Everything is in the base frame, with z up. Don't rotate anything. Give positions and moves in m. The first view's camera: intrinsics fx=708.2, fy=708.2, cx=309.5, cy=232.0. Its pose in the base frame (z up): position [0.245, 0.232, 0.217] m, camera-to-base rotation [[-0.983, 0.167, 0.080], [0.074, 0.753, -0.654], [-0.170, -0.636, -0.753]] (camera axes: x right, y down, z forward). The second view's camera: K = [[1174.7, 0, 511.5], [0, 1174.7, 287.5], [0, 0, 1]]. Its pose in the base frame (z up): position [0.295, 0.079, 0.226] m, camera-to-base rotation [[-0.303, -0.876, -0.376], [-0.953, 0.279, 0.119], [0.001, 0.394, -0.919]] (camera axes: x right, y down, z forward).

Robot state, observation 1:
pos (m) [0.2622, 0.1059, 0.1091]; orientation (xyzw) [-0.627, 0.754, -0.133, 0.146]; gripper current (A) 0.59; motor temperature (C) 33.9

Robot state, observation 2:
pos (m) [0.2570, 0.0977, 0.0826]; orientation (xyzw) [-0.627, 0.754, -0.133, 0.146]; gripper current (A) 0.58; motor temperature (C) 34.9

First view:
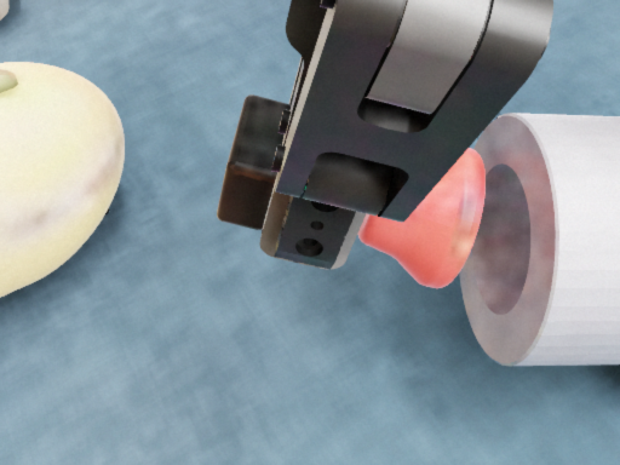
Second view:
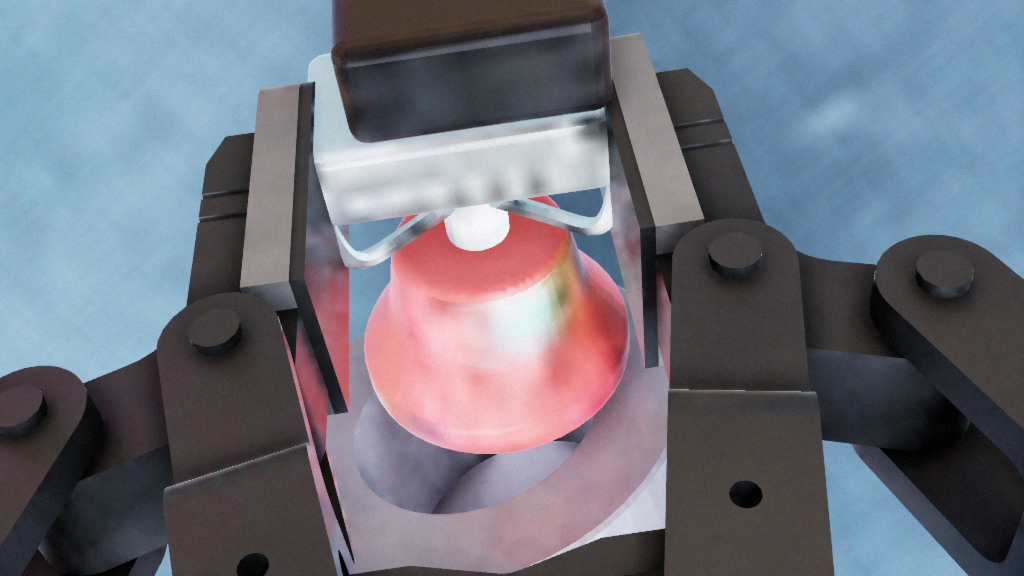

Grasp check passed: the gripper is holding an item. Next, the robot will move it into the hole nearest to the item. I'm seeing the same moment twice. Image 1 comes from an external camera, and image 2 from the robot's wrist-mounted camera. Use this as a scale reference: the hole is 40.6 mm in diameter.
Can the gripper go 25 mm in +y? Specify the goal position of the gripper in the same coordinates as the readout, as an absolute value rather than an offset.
[0.2570, 0.1227, 0.0826]

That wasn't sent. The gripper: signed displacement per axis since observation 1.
[-0.0052, -0.0082, -0.0265]

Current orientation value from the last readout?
[-0.627, 0.754, -0.133, 0.146]
